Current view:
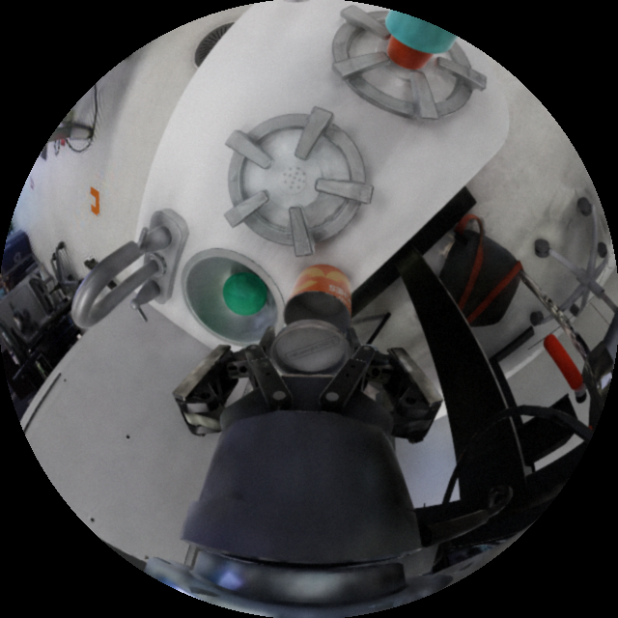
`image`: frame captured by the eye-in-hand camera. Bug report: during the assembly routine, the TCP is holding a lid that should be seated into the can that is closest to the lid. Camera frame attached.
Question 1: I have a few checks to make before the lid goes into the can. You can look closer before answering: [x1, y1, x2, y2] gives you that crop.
[280, 280, 410, 410]
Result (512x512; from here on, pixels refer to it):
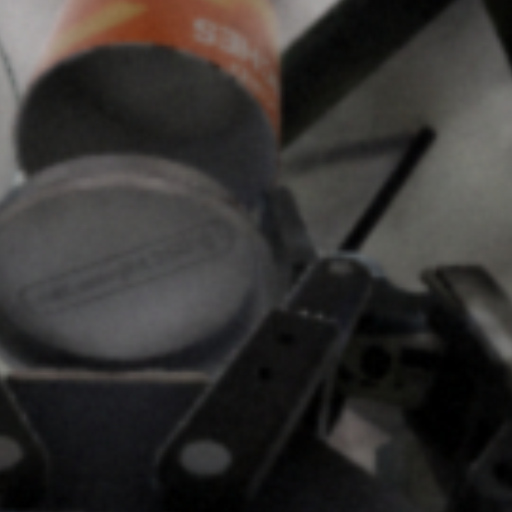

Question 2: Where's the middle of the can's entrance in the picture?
[144, 156]

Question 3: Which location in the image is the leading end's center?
[119, 269]

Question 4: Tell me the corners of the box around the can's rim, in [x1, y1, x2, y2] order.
[17, 45, 274, 248]

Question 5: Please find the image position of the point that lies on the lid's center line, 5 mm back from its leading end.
[119, 285]

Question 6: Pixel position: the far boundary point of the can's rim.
[125, 244]

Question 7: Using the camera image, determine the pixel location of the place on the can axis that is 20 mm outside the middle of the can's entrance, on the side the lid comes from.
[131, 213]

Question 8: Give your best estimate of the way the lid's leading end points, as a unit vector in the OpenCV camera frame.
[0.01, -0.55, 0.84]

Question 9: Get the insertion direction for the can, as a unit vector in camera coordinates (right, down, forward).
[0.16, -0.59, 0.79]

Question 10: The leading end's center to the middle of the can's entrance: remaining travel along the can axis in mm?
33.6 mm

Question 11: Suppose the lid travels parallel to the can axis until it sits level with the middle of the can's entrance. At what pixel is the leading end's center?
[141, 167]

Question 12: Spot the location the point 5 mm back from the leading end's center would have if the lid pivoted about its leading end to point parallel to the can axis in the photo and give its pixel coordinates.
[115, 286]

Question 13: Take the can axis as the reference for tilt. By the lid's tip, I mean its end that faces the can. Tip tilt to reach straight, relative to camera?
5° toward the camera.

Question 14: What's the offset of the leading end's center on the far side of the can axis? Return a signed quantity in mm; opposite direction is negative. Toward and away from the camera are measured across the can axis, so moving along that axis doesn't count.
3.6

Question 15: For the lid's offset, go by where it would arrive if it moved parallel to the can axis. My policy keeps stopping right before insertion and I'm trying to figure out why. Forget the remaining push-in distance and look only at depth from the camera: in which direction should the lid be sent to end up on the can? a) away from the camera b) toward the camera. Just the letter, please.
b

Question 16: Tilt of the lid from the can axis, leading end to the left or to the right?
left

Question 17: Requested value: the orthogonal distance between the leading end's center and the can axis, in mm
3.6

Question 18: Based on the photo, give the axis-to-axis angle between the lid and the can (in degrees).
10
